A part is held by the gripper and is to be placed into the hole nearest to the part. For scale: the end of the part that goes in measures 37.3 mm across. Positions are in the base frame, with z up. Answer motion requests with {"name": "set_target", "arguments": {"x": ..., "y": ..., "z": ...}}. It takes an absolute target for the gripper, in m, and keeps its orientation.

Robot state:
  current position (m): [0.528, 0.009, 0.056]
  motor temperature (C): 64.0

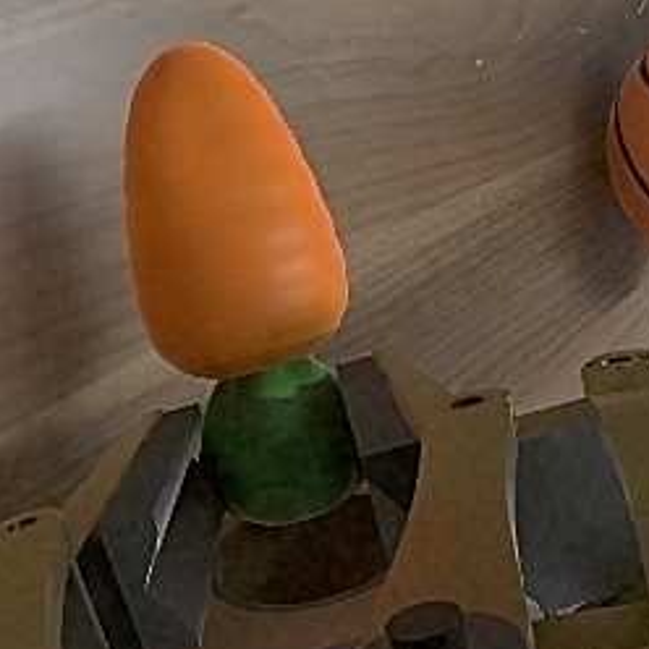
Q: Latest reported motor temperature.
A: 64.0 C
